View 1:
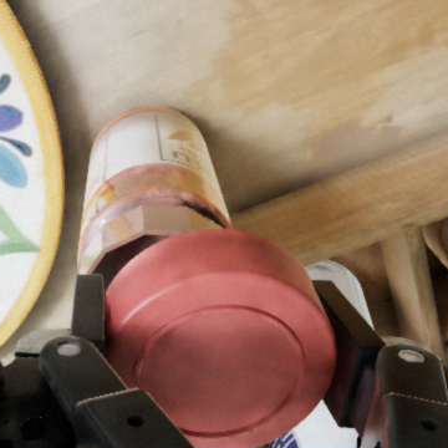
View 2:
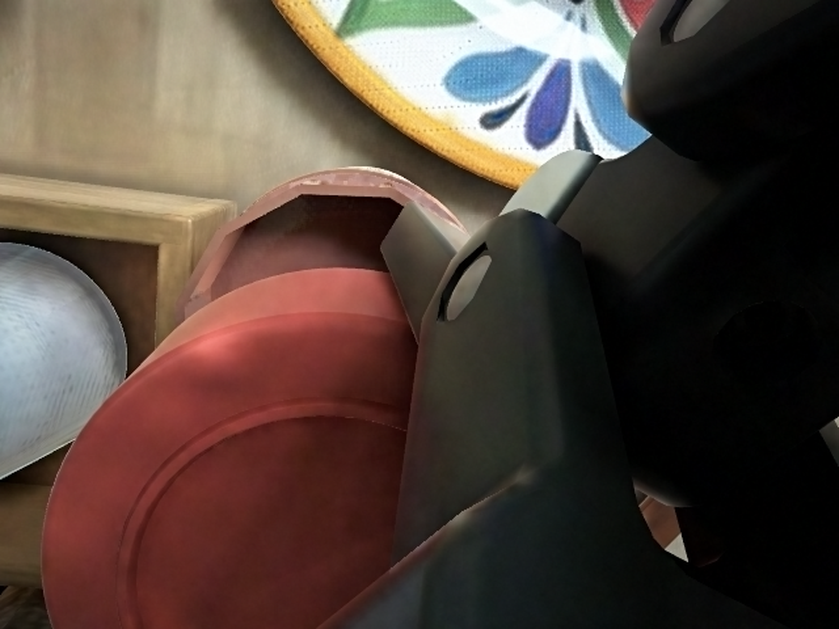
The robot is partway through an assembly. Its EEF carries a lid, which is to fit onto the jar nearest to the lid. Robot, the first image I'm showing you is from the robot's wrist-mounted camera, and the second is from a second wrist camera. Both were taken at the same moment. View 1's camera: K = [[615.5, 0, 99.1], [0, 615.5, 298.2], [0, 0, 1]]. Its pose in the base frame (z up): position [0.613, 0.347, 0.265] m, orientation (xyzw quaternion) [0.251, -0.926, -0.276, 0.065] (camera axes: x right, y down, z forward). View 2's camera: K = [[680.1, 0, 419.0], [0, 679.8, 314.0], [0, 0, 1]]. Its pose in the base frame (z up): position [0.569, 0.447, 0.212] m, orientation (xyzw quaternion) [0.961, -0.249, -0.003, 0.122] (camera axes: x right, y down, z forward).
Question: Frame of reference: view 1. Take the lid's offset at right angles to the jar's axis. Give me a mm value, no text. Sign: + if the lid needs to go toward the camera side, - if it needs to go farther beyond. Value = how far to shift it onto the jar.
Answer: -4.7
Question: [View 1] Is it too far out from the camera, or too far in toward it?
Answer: Too far in toward the camera, 4.7 mm.
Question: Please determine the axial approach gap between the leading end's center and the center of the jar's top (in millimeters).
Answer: 20.1 mm
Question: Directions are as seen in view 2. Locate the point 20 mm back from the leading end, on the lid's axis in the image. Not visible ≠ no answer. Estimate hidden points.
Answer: (330, 597)
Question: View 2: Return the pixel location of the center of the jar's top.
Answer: (343, 352)
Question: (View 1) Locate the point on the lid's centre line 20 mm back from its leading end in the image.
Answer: (218, 376)
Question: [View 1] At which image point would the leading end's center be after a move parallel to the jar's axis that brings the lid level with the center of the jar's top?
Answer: (197, 285)
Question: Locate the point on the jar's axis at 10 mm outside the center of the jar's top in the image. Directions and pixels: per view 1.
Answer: (163, 325)
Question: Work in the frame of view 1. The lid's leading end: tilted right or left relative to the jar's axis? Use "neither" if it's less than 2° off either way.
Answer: neither
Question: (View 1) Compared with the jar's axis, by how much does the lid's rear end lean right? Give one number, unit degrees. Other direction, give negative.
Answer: 1.1
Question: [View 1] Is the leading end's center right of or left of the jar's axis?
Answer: right
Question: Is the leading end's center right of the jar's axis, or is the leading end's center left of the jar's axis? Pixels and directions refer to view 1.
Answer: right
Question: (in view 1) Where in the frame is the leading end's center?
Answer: (206, 326)
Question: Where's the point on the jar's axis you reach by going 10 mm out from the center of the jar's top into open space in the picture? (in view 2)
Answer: (339, 373)
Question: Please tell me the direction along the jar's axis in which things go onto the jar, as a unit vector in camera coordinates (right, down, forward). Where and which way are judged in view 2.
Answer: [-0.05, -0.24, 0.97]
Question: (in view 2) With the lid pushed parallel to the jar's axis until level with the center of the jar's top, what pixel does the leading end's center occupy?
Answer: (351, 427)
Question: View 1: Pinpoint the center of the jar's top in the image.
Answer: (161, 305)
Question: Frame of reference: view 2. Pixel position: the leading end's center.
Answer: (344, 491)
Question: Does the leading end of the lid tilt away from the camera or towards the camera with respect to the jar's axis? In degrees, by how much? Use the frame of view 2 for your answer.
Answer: towards, 1.0°
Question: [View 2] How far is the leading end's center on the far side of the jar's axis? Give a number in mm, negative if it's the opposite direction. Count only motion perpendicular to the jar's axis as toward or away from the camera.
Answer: 11.7
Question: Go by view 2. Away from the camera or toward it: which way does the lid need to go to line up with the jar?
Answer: toward
